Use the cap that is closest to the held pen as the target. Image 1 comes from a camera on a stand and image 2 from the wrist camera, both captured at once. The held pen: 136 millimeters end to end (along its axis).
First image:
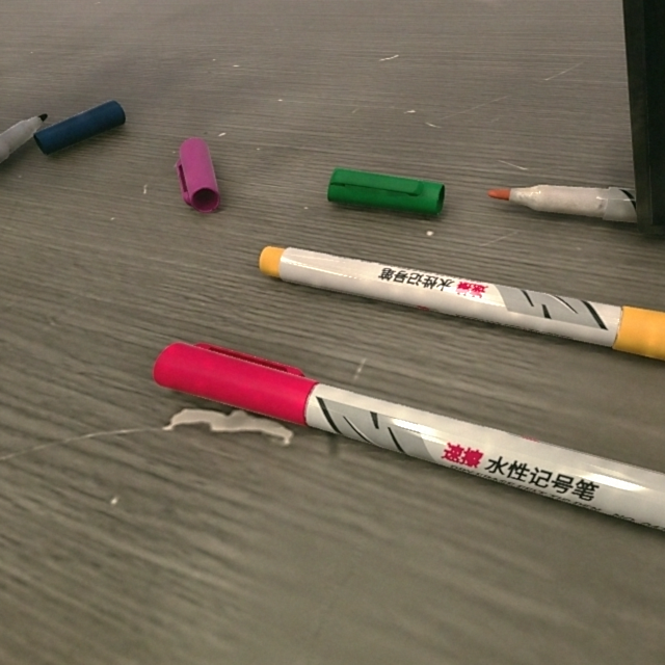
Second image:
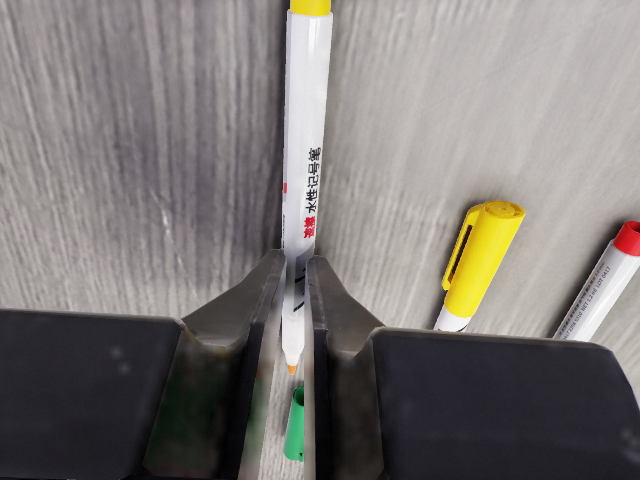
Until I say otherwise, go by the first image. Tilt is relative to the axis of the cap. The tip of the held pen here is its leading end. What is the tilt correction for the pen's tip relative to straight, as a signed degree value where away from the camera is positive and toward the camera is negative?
+2.7°
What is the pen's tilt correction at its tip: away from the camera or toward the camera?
The tip needs 2.7° away from the camera.
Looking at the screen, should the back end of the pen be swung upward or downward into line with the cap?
downward
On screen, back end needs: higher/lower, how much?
Lower, 2.5°
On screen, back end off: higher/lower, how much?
Higher, 2.5°
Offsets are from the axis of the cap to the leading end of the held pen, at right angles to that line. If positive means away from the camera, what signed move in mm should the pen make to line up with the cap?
-6.0 mm
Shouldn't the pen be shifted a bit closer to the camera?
Yes
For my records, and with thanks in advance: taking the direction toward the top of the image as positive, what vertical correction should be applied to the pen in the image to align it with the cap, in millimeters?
-4.1 mm
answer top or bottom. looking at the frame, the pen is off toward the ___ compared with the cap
top
